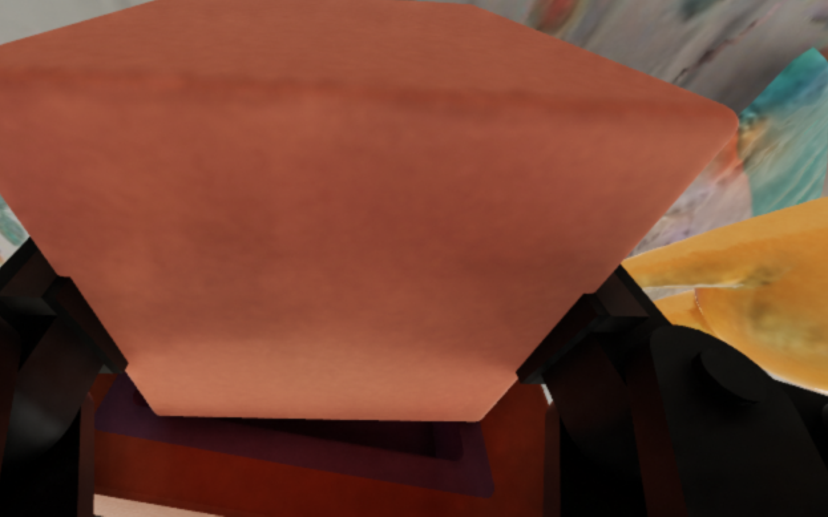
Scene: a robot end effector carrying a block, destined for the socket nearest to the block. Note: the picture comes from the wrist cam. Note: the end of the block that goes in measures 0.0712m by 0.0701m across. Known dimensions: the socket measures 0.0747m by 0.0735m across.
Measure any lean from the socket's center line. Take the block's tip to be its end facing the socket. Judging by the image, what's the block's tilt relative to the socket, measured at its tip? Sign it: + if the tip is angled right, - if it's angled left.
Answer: 5.0°

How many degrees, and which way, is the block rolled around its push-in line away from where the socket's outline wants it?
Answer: 6.0° counterclockwise.

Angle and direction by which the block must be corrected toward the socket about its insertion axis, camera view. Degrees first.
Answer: 6.0° clockwise

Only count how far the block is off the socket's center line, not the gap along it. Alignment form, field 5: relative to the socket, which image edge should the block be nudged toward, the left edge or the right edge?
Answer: Left edge

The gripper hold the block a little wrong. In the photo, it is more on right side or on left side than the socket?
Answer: Right side
